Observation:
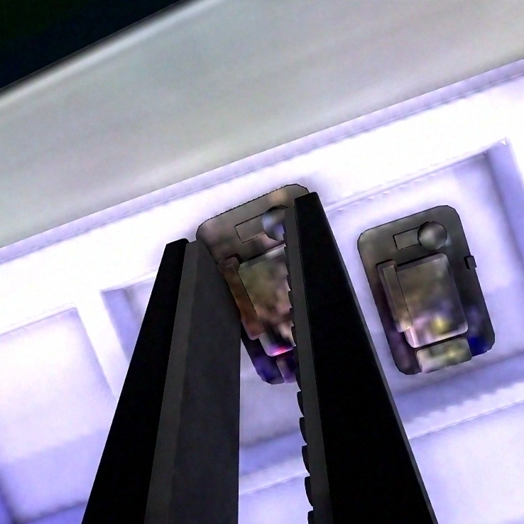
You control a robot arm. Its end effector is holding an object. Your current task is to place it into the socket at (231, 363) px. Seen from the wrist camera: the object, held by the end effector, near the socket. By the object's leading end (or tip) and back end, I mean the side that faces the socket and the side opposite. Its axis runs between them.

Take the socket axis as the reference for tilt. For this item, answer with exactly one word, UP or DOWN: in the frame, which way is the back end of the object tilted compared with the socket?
DOWN
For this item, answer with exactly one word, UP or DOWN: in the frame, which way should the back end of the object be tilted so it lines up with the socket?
UP
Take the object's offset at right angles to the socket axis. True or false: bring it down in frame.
True
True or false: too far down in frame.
False
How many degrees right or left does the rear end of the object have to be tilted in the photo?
4° right.
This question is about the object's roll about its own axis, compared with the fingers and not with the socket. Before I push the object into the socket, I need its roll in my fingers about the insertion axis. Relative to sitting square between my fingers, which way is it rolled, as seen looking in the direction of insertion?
Counterclockwise
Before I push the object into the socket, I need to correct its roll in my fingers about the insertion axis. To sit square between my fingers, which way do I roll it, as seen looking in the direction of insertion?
Clockwise
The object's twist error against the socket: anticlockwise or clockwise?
The twist error is anticlockwise.
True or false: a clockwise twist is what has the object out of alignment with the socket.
False
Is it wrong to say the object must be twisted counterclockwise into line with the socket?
Yes
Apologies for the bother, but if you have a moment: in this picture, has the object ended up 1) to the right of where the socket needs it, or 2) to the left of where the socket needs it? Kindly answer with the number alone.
1
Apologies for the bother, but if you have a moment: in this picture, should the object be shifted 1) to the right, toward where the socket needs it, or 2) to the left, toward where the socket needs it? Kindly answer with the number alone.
2
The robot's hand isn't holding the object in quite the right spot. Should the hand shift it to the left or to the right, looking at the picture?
It should shift it to the left.
